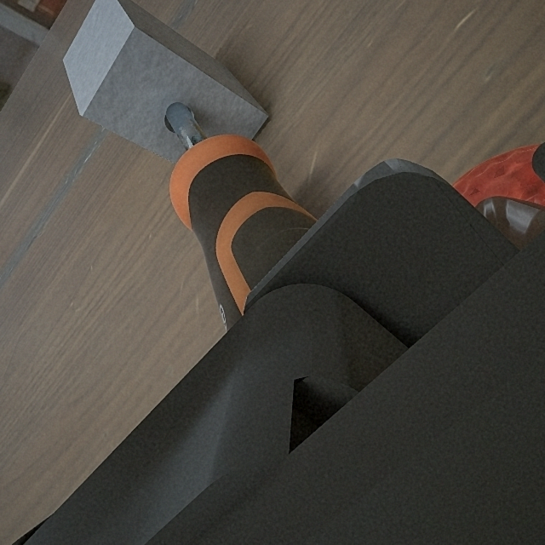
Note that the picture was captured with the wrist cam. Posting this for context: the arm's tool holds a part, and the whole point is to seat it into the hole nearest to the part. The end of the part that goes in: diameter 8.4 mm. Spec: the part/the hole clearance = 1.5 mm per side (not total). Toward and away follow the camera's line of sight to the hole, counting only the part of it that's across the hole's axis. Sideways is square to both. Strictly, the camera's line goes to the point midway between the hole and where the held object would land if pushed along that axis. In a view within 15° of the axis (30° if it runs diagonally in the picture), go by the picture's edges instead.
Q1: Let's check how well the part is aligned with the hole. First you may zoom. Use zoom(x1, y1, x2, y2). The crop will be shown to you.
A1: zoom(120, 60, 220, 160)
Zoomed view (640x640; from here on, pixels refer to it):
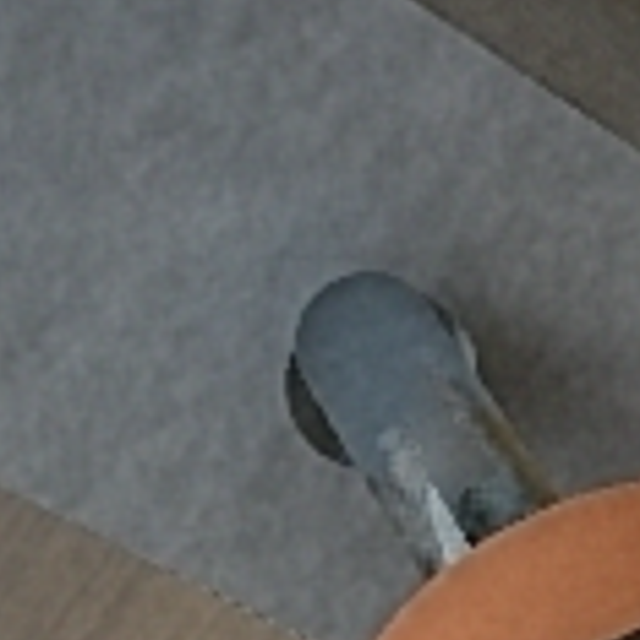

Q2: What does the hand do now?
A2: Move the part 3.5 mm to the far side. Then guide it straight in.

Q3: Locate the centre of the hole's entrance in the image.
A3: (381, 381)

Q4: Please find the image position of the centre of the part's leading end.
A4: (364, 339)

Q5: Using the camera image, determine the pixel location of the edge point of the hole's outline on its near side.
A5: (333, 302)

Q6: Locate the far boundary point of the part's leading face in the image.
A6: (399, 395)

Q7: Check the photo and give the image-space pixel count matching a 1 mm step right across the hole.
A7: 17.1

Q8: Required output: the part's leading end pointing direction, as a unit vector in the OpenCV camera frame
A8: [-0.39, -0.63, 0.68]

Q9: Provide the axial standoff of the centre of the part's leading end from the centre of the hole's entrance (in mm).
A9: 1.4 mm

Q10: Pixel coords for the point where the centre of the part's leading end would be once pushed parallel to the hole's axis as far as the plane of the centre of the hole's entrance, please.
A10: (358, 329)
